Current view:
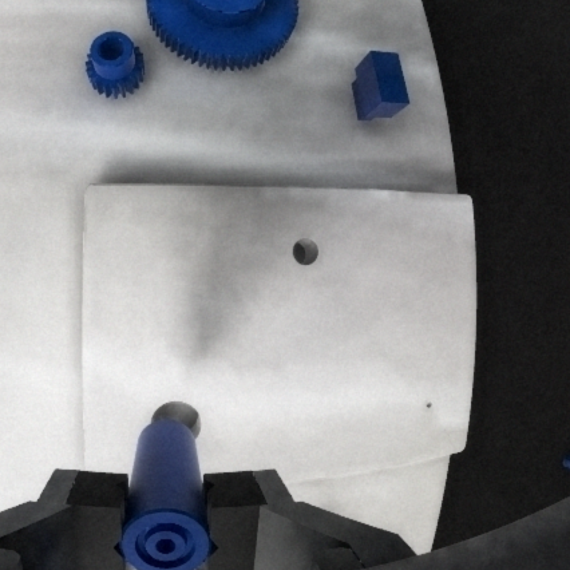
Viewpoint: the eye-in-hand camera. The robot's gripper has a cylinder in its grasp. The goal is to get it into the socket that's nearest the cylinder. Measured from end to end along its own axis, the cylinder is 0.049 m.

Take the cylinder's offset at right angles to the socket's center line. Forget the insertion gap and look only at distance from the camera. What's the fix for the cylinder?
Move it away from the camera.

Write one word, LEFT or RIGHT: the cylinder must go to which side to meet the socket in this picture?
RIGHT
